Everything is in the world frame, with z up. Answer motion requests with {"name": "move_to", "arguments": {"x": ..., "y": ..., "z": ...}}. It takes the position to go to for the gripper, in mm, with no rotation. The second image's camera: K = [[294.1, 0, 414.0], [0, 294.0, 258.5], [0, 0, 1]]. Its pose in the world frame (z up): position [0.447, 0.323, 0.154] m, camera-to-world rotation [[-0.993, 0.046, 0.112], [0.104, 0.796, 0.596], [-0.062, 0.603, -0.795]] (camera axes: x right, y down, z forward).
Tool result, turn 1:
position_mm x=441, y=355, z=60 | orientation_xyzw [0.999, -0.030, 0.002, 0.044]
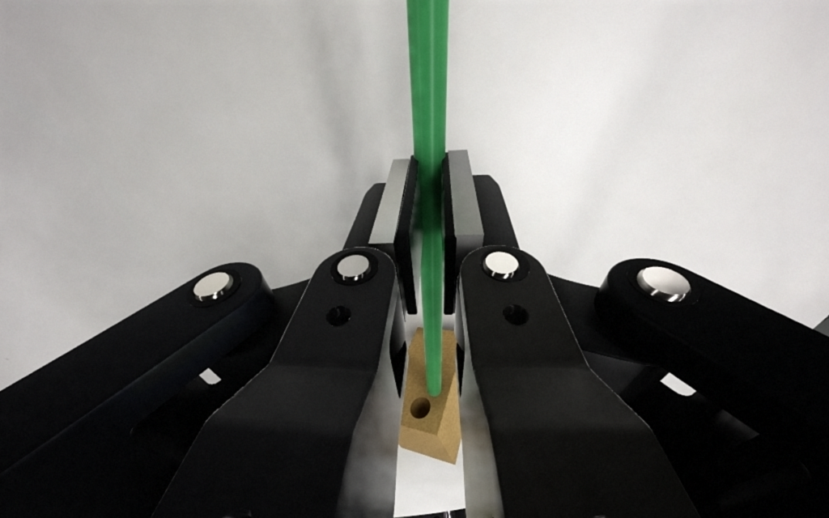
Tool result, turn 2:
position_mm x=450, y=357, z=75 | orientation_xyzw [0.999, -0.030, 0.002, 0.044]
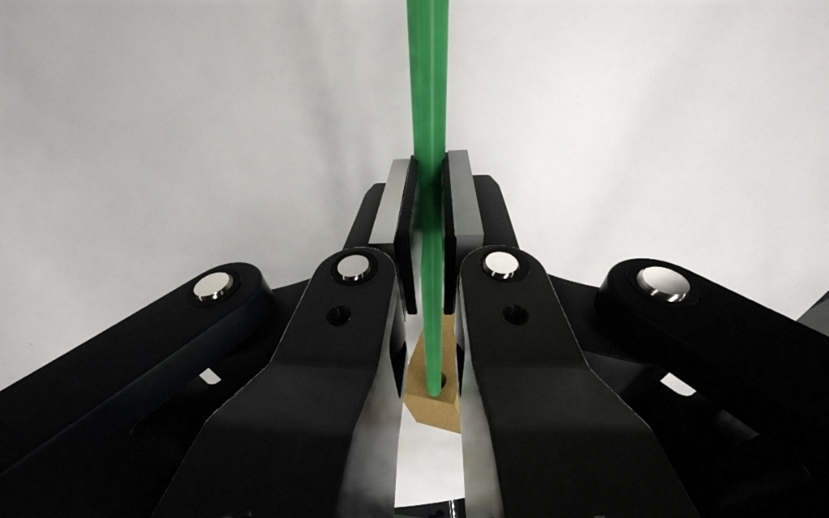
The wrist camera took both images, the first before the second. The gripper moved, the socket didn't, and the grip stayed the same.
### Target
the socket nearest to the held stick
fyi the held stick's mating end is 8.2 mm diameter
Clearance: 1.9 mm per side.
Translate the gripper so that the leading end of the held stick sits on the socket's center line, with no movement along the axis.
{"name": "move_to", "arguments": {"x": 450, "y": 357, "z": 67}}
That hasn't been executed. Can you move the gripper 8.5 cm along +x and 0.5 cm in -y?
{"name": "move_to", "arguments": {"x": 535, "y": 352, "z": 75}}
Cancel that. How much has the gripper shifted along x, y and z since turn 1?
x=9, y=2, z=15
